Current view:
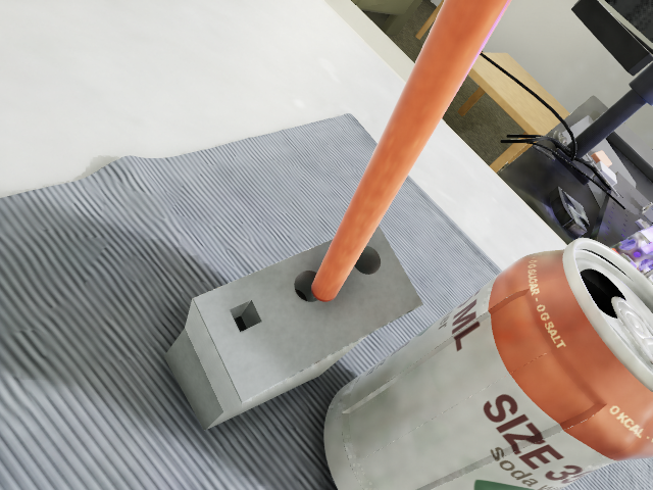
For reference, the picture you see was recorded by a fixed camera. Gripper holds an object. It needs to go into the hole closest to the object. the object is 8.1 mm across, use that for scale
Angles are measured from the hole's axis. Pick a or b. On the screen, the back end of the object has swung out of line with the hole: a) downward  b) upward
b

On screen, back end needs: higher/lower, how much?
Lower, 8°

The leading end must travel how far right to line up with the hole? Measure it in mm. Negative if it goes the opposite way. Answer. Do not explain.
-4

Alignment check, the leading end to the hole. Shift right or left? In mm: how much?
left, 4 mm

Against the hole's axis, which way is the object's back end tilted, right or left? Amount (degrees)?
left, 5°

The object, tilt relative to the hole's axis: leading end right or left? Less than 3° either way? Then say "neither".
right

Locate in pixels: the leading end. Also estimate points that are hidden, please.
[323, 290]

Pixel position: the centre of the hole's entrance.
[310, 286]

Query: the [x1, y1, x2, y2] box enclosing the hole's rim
[294, 270, 325, 301]

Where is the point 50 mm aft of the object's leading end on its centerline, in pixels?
[374, 195]

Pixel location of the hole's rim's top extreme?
[310, 270]

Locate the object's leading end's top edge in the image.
[323, 278]

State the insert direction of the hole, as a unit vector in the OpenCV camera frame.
[-0.31, 0.35, 0.88]

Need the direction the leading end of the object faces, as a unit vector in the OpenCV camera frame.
[-0.22, 0.49, 0.84]

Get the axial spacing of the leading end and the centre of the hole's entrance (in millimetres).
1 mm

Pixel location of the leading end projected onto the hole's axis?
[310, 285]

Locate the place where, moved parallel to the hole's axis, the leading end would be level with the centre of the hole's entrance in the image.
[323, 290]

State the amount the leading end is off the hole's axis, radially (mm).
4 mm
